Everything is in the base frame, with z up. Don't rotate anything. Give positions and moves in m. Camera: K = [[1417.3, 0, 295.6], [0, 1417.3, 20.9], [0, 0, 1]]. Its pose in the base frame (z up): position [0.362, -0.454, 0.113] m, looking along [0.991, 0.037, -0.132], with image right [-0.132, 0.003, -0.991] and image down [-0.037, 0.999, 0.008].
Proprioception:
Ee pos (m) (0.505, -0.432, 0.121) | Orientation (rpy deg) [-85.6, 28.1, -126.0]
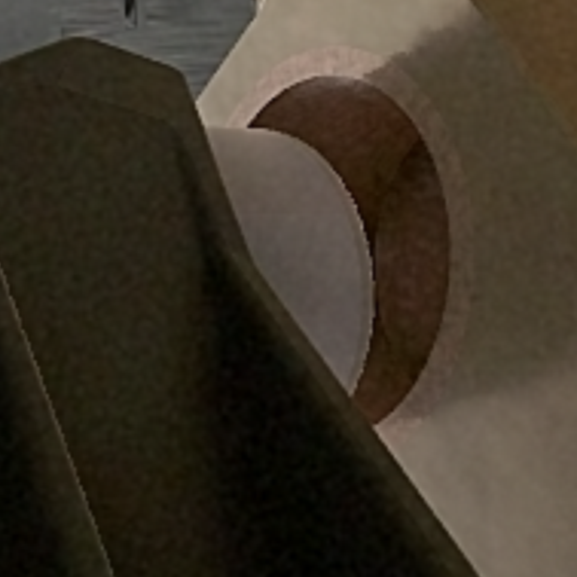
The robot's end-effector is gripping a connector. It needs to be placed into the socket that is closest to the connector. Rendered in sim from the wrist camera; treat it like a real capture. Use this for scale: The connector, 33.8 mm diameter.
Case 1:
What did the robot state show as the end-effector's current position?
(0.505, -0.432, 0.121)
